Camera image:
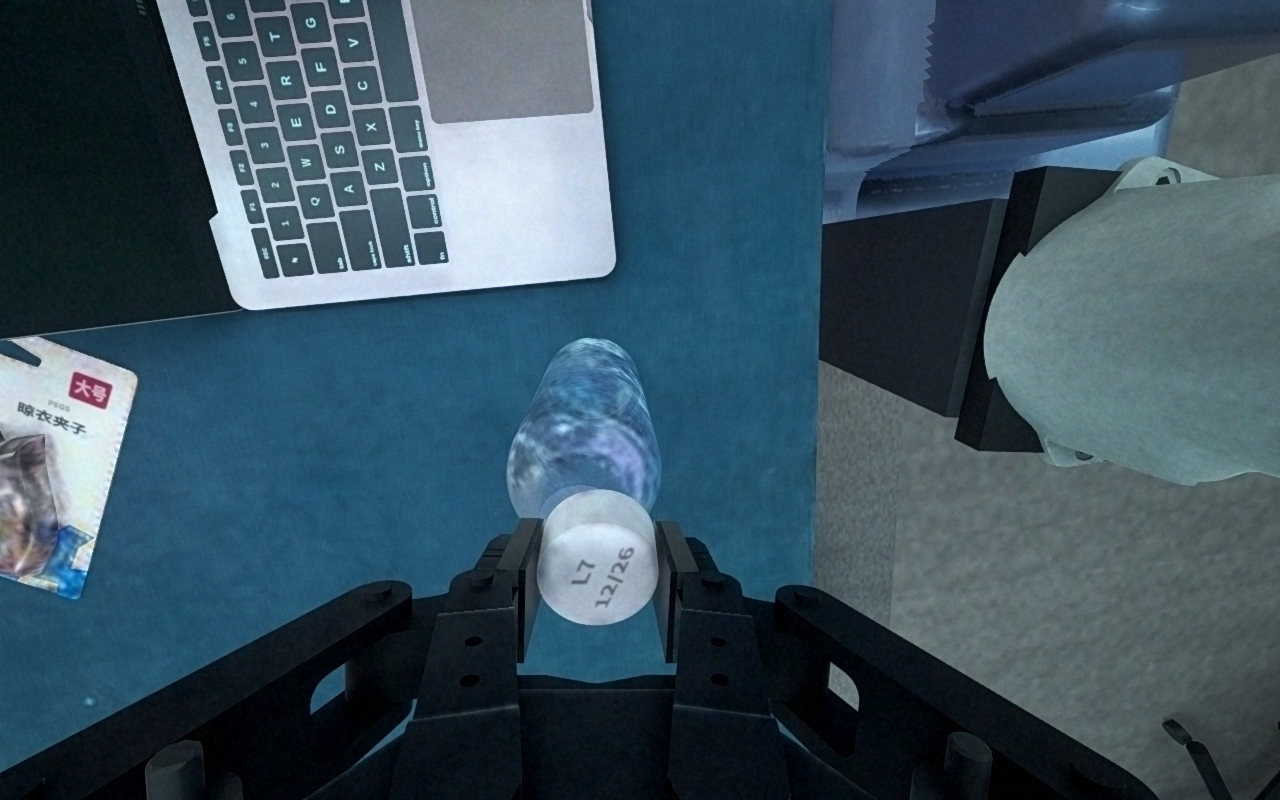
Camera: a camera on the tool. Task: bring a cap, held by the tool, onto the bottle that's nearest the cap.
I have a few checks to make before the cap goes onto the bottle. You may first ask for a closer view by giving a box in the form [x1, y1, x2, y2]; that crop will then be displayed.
[500, 450, 700, 650]
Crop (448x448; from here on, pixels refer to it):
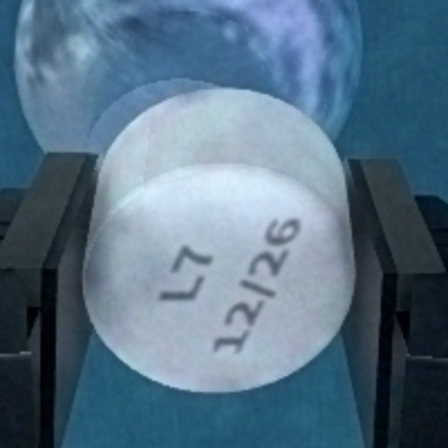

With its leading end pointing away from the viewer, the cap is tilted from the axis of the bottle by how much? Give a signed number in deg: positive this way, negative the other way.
-4

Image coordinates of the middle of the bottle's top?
(180, 167)

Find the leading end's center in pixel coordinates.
(222, 197)

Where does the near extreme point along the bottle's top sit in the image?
(183, 78)

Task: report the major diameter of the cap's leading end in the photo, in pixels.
250 px

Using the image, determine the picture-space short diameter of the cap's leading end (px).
212 px

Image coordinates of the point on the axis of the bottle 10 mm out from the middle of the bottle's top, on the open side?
(177, 207)

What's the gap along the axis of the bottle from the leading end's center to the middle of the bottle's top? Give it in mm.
8.1 mm

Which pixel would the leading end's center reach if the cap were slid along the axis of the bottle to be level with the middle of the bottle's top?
(222, 166)

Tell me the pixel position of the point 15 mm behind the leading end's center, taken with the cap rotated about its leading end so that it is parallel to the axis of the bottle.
(222, 264)
